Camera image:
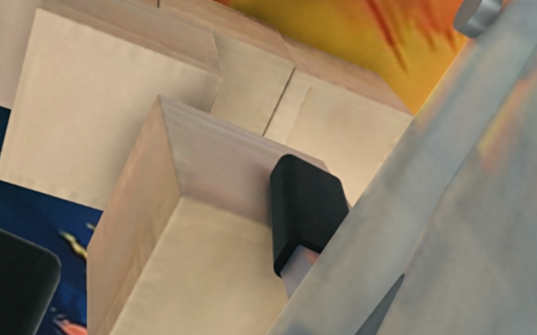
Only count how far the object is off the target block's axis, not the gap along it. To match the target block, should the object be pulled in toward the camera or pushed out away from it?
Pulled in
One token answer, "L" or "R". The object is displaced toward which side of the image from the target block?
L
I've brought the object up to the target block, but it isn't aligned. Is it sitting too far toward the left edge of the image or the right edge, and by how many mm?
The left edge, 13.9 mm
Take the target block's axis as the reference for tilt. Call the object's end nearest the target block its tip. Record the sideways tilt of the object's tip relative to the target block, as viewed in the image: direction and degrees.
Left, 5°
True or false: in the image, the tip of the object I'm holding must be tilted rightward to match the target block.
True
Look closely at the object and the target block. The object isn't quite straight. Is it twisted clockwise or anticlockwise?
clockwise
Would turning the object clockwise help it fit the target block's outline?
No.
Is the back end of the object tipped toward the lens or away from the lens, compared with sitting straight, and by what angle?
Away from the lens, 3°
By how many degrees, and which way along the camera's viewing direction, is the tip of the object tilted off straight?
3° toward the camera
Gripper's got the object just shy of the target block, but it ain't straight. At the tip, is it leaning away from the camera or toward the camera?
Toward
